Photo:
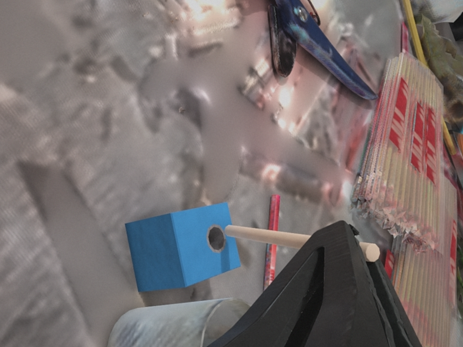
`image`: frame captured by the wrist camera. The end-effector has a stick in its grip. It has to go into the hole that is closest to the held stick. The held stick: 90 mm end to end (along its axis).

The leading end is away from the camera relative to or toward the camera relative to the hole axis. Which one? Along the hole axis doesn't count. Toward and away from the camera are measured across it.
Away

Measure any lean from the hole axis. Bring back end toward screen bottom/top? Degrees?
Toward screen top, 8°

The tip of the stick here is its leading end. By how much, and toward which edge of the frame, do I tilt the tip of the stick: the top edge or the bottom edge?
8° toward the bottom edge

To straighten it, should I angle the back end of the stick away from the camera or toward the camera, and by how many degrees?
Away from the camera, 28 degrees

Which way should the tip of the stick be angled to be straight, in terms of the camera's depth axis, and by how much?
Toward the camera, 28°

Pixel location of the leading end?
[229, 230]

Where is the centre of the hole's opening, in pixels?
[216, 238]

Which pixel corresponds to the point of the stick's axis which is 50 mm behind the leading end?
[291, 240]

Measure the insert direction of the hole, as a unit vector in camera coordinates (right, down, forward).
[-0.77, 0.21, 0.60]

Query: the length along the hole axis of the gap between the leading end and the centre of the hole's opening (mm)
5.4 mm

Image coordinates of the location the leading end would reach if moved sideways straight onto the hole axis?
[226, 236]

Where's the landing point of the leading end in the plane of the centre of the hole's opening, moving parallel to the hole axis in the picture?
[219, 232]

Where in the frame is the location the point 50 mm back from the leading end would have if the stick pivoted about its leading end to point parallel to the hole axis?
[335, 211]
